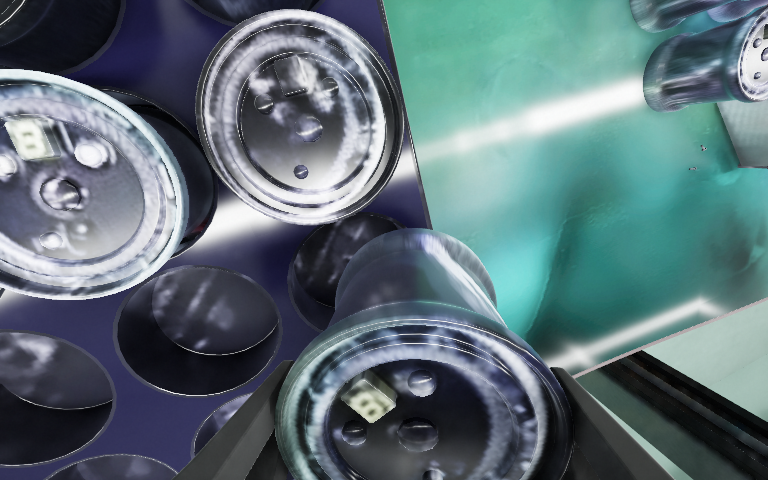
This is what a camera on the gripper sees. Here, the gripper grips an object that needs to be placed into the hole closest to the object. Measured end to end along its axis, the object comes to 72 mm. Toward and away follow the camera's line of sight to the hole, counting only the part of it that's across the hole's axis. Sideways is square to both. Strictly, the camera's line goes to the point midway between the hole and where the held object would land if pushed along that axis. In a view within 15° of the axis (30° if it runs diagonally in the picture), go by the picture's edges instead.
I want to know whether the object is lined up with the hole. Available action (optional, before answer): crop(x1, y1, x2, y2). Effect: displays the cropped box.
crop(250, 70, 660, 480)
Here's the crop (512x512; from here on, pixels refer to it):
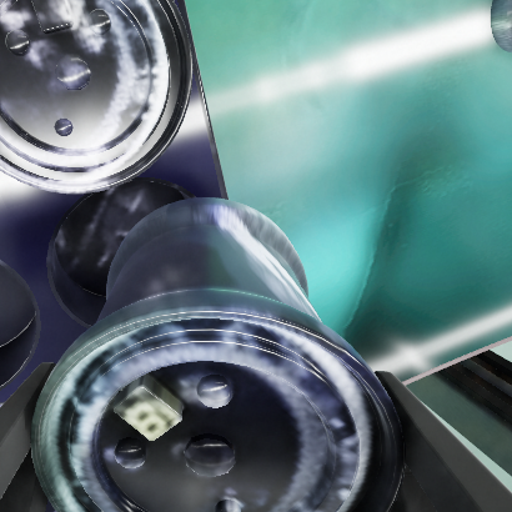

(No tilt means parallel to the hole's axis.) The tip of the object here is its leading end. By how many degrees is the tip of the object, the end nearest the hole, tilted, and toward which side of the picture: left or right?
18° to the right

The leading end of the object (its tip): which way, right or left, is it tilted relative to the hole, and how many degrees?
Right, 18°
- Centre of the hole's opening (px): (138, 260)
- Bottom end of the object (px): (204, 286)
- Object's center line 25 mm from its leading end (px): (205, 325)
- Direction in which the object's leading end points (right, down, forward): [0.08, -0.30, 0.95]
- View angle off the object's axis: 29°
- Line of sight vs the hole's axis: 25°
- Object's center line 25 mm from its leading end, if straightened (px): (231, 321)
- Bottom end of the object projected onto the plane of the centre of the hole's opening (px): (181, 256)
